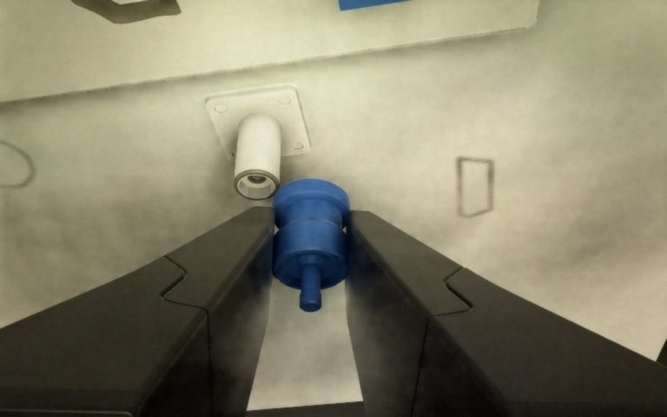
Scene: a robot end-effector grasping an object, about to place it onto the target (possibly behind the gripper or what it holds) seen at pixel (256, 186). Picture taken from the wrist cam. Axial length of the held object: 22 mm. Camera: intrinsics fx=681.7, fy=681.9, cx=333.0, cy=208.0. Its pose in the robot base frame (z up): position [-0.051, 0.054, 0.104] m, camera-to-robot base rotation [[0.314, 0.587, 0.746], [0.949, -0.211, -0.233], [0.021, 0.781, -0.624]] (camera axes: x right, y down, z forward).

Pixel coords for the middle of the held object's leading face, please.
(310, 202)

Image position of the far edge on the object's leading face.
(308, 226)

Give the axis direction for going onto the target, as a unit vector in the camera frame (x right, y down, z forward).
[-0.02, -0.78, 0.62]

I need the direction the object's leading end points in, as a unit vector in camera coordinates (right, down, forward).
[-0.02, -0.78, 0.63]

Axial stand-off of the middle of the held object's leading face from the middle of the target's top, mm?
1.4 mm

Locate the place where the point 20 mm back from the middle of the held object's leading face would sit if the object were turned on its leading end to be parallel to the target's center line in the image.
(310, 296)

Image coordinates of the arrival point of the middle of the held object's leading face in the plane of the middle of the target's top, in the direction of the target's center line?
(310, 196)

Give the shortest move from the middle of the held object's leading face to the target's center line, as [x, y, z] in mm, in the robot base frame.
[-6.0, -8.4, 0.0]

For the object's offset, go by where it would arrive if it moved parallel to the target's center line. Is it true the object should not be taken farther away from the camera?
Yes

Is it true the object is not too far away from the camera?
No

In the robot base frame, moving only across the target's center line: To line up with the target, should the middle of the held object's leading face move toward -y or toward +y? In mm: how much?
-y, 8.4 mm

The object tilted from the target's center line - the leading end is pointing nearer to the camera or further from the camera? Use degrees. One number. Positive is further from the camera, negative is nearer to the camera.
0

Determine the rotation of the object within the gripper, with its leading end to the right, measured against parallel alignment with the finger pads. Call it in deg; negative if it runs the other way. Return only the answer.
-1

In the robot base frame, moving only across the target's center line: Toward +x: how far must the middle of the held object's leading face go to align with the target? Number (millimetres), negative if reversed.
-6.0
